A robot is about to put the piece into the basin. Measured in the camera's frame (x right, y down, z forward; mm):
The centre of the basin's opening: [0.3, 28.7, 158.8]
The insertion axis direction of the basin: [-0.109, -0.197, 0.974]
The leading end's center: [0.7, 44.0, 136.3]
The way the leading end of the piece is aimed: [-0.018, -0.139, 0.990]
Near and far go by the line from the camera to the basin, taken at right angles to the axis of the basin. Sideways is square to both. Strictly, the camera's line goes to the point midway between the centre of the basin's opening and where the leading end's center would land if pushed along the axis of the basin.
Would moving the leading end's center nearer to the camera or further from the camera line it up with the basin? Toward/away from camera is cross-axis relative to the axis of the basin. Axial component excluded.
Nearer
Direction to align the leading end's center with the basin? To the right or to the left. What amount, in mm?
Right, 5 mm
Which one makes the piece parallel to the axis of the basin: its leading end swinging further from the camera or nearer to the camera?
Nearer
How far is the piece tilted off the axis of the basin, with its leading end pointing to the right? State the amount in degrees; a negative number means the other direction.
4
